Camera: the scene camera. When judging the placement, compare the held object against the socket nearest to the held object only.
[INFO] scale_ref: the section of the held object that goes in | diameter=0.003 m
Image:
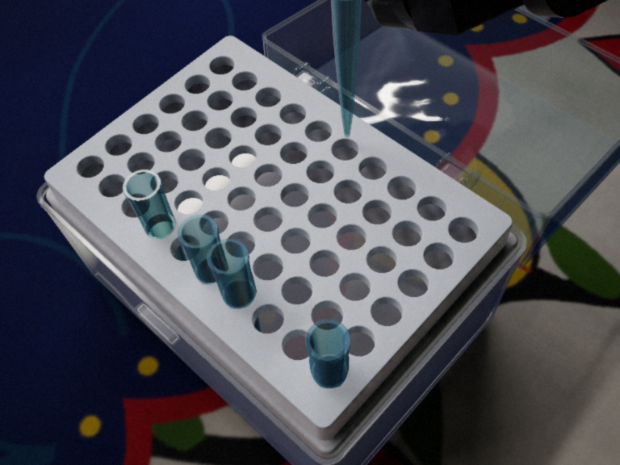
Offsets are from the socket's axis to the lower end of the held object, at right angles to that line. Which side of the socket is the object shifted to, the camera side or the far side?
The far side, 3 mm.
